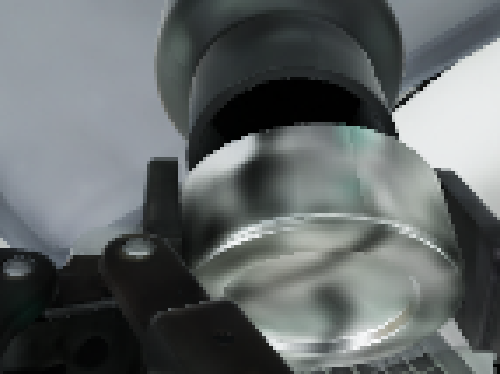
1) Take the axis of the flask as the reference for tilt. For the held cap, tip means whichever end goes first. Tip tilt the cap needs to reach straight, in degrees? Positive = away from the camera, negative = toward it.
+16°
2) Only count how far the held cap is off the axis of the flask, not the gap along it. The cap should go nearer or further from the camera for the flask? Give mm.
Nearer, 5 mm.
